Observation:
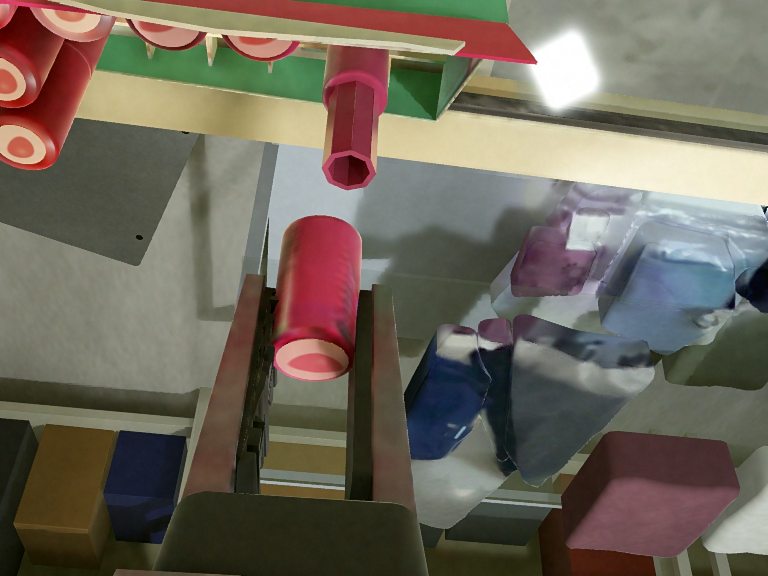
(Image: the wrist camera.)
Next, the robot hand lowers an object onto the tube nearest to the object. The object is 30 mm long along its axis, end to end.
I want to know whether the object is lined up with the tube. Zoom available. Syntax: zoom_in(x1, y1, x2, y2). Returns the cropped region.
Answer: zoom_in(70, 40, 450, 420)
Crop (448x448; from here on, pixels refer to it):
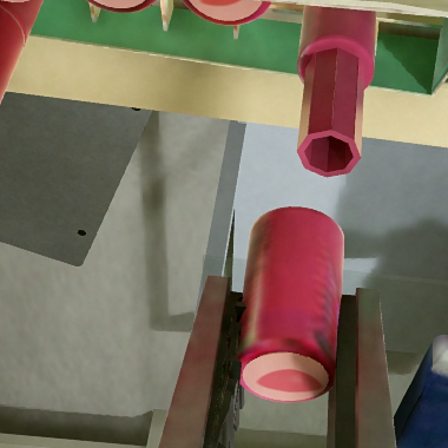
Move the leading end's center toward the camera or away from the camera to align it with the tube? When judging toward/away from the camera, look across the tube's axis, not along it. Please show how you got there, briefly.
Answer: Leading end at (297, 237), tube at (329, 154)
Gap along the axis ≈ 27.0 mm
Pushed straight on, it lands at (307, 136)
Its miss has a component of 15.2 px toward the camera
Scale that way ≈ 3.76 px/mm
Offset = 15.2 / 3.76 = 4.0 mm
So: away
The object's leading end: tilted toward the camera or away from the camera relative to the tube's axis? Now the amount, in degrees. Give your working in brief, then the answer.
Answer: Leading end at (297, 237)
30 mm back along its center line: (285, 376)
If it were straight, that would be at (283, 375)
The difference has a component of 1.6 px away from the camera
At about 3.52 px/mm, that's 1.6 / 3.52 = 0.5 mm
Its tail end leans asin(0.5 / 30) = 1° that way, so its leading end points toward the camera
So: 1° toward
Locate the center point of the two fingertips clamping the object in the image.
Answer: (289, 329)
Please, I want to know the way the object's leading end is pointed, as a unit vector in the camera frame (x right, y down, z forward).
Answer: [0.02, -0.78, 0.62]
